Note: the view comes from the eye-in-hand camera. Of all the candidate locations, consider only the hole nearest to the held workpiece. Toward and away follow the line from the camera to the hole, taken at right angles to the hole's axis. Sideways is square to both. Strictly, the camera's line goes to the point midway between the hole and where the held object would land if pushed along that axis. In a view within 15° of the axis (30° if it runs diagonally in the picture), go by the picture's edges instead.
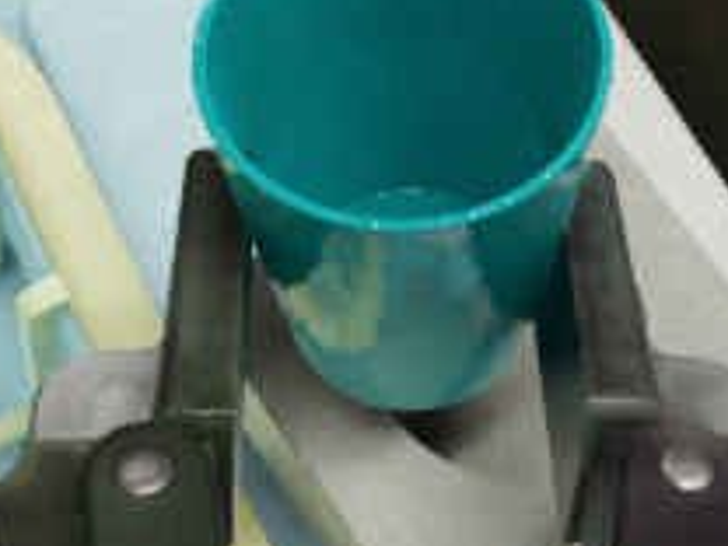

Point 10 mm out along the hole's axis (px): (519, 308)
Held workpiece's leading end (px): (412, 297)
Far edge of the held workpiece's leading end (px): (457, 198)
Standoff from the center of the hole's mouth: 5.1 mm
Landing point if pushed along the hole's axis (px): (409, 309)
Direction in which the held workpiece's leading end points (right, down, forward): [-0.02, 0.56, 0.83]
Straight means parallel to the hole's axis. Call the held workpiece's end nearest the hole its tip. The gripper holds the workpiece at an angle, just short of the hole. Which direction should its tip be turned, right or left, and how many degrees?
Left, 9 degrees
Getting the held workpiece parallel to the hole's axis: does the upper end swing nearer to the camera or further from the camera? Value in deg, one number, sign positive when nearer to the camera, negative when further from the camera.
7
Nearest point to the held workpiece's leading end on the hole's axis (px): (513, 319)
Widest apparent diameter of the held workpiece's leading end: 248 px
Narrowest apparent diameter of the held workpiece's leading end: 222 px
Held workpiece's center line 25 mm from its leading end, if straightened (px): (432, 230)
